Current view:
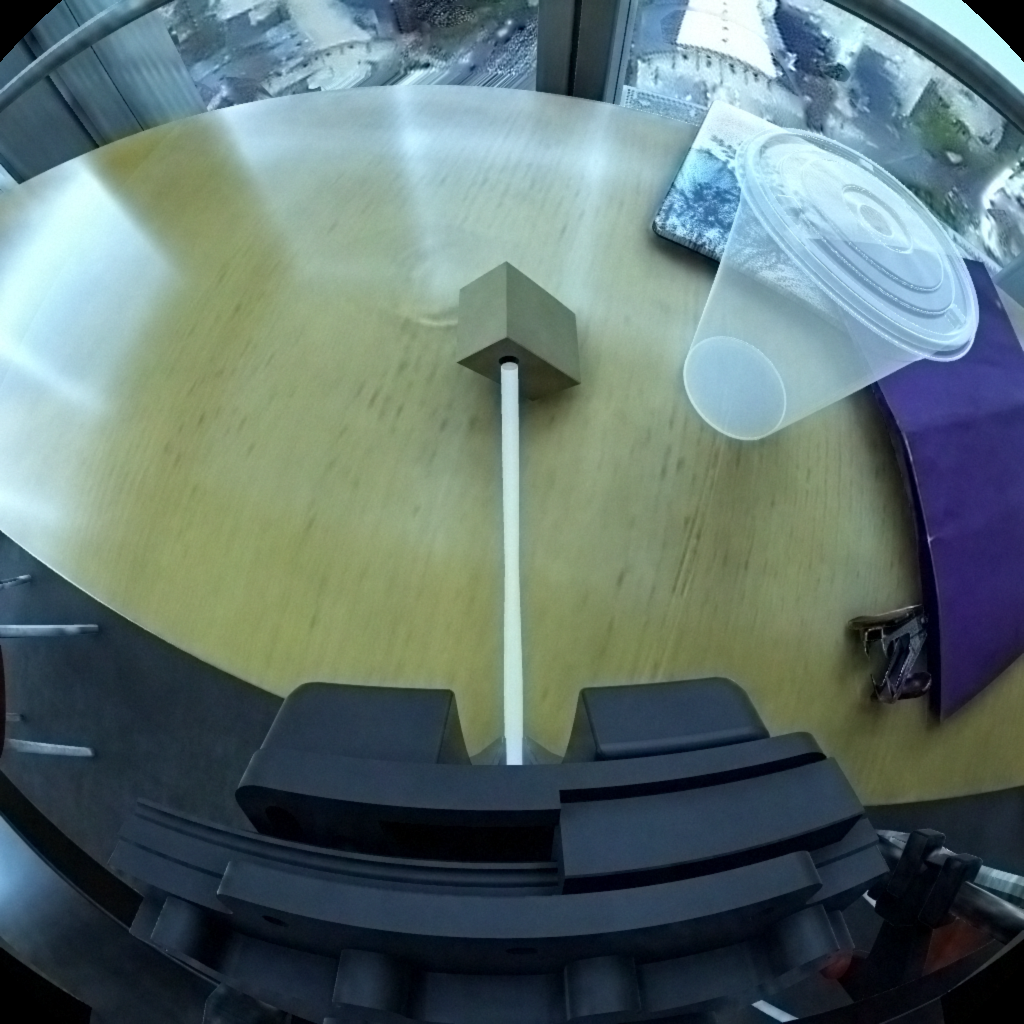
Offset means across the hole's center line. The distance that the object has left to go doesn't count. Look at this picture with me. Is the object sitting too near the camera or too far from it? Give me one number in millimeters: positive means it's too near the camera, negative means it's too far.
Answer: -3.2 mm
